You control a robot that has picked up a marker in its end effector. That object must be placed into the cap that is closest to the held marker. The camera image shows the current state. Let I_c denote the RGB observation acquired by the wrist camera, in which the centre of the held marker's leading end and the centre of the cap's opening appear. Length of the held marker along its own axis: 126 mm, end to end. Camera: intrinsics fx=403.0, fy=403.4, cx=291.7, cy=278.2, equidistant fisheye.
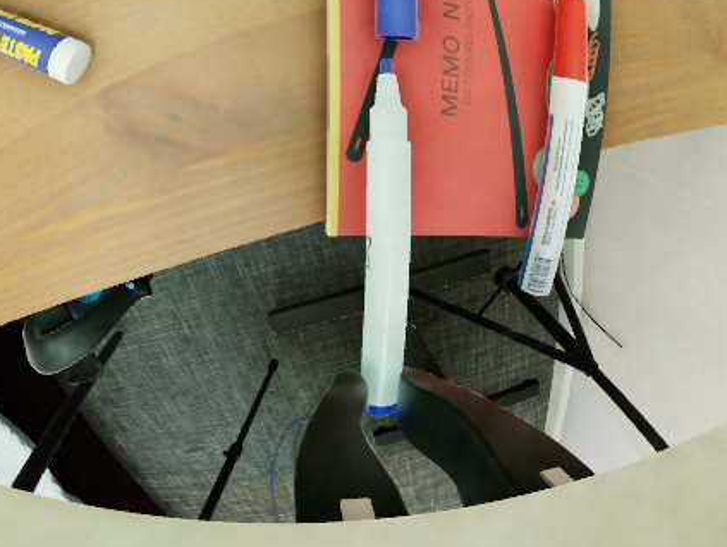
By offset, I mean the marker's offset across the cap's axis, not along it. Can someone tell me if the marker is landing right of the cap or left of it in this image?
It's landing left of it.
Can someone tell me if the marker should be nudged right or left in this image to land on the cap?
It should be nudged right.
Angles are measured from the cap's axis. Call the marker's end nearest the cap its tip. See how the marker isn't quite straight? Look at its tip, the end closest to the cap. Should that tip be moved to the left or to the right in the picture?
Right
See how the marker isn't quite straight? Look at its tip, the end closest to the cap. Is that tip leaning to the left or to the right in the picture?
Left
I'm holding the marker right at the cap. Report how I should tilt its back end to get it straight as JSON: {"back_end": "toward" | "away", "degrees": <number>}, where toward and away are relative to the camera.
{"back_end": "away", "degrees": 14.1}
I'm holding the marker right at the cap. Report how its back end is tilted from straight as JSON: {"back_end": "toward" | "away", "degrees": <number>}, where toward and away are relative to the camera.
{"back_end": "toward", "degrees": 14.1}
